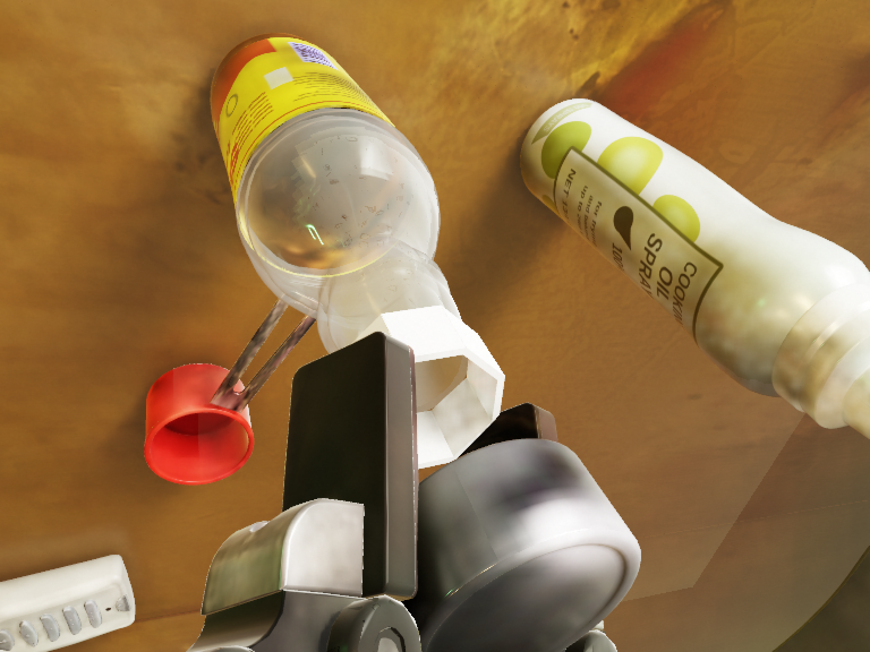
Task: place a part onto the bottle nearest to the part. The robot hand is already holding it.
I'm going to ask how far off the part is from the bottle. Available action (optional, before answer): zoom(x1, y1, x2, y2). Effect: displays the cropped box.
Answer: zoom(310, 272, 690, 652)
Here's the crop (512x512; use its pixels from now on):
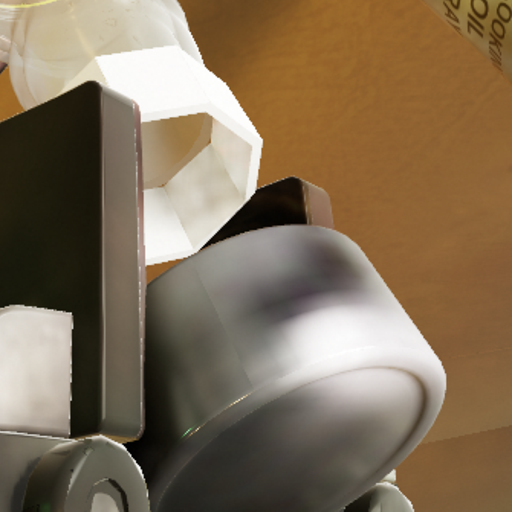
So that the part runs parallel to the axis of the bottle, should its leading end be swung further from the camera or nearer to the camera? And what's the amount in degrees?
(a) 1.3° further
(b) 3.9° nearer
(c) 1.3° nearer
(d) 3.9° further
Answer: d
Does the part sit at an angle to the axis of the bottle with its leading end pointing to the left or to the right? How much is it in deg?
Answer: Left, 1.3°
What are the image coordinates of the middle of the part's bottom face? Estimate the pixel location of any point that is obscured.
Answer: (228, 330)
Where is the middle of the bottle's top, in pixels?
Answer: (161, 191)
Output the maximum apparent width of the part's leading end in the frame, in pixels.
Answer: 313 px
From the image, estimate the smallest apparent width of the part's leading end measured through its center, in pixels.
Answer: 159 px
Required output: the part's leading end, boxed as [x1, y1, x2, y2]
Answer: [80, 220, 365, 425]
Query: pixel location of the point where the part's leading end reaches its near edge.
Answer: (189, 246)
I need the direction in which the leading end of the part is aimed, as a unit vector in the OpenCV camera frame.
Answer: [-0.36, -0.59, 0.72]
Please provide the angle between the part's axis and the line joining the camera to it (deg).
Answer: 59.9°
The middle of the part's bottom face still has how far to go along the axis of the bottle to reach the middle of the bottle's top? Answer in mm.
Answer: 24 mm
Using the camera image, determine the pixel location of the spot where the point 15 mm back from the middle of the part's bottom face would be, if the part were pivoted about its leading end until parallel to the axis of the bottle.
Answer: (282, 444)
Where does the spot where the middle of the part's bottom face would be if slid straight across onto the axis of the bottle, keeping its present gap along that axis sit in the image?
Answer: (228, 331)
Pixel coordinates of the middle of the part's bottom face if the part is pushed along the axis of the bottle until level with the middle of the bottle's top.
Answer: (162, 190)
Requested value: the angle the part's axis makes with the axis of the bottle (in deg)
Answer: 4.1°
